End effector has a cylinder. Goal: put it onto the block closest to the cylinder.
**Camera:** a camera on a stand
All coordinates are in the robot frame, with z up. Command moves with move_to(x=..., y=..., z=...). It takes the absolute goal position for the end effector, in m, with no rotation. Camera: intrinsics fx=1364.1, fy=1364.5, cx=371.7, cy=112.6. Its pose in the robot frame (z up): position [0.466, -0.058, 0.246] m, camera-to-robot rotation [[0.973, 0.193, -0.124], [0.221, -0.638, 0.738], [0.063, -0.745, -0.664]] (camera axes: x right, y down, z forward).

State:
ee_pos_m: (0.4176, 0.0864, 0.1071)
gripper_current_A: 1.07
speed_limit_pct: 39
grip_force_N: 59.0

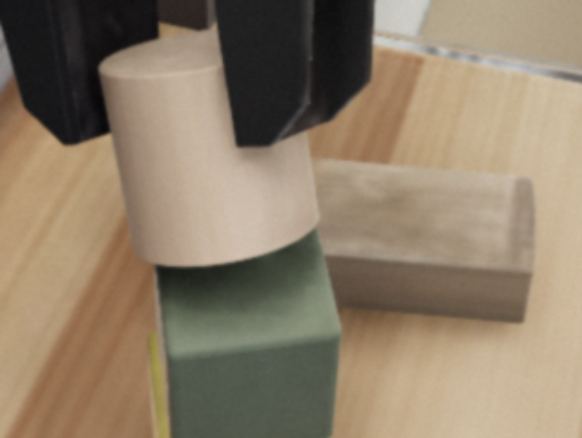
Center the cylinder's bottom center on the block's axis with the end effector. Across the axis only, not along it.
move_to(x=0.4205, y=0.0858, z=0.1071)

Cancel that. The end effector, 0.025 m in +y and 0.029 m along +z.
move_to(x=0.4176, y=0.1114, z=0.1361)
